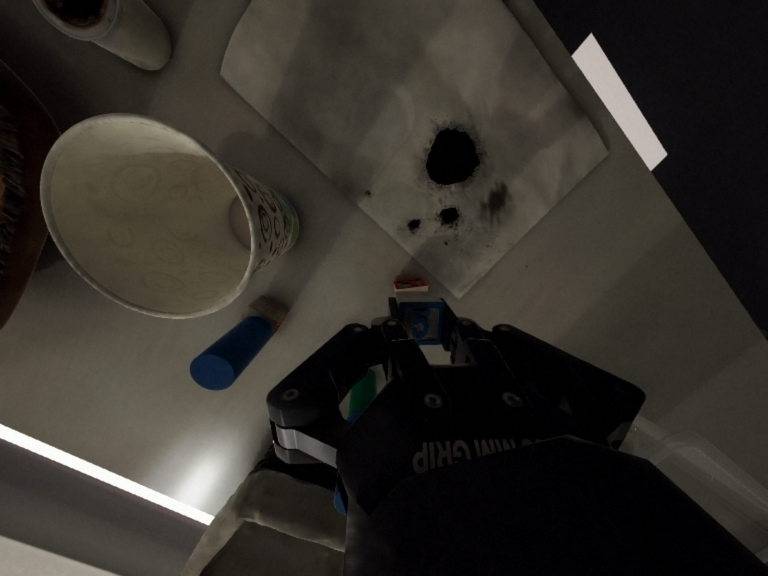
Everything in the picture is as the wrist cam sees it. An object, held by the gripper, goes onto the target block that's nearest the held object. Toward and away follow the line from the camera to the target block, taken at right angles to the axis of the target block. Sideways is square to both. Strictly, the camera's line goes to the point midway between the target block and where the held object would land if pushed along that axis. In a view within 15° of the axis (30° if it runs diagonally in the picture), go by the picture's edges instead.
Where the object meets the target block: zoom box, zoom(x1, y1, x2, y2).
zoom(350, 250, 460, 360)
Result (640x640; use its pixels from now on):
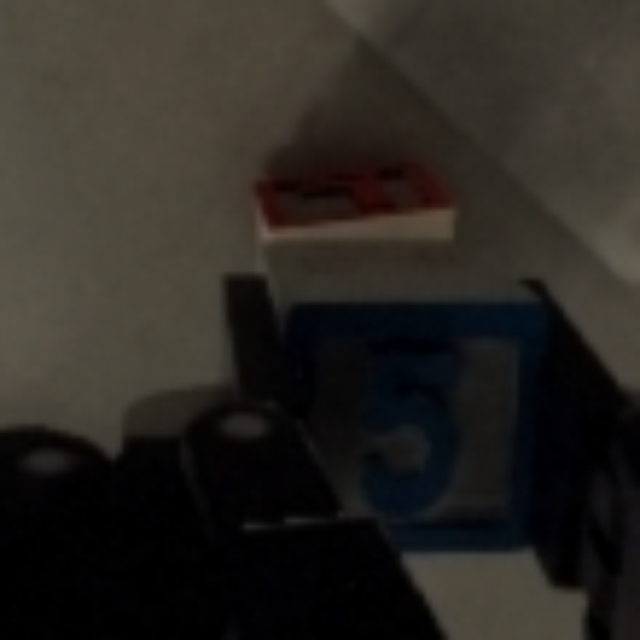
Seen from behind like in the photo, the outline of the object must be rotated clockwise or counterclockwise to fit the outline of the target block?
counterclockwise
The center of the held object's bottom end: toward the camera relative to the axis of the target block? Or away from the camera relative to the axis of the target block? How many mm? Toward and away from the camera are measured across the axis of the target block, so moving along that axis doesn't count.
7.8 mm toward
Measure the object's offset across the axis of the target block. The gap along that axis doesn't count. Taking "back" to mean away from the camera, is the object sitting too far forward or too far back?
too far forward
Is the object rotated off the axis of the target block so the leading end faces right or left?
Left
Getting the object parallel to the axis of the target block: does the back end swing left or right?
Left
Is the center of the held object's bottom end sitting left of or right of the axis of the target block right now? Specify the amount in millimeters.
2.8 mm left
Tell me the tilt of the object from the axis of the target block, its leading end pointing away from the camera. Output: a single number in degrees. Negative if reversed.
5
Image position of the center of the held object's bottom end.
(365, 349)
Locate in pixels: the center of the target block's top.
(370, 310)
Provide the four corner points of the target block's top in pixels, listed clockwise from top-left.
(266, 230), (457, 206), (469, 386), (285, 410)
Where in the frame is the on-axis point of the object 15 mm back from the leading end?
(386, 385)
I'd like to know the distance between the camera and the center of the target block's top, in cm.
21.2 cm
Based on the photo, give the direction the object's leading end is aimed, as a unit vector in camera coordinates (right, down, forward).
[-0.05, -0.20, 0.98]
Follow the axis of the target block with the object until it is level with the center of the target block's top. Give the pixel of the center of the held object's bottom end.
(334, 274)
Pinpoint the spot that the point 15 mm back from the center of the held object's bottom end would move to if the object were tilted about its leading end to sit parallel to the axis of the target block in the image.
(384, 396)
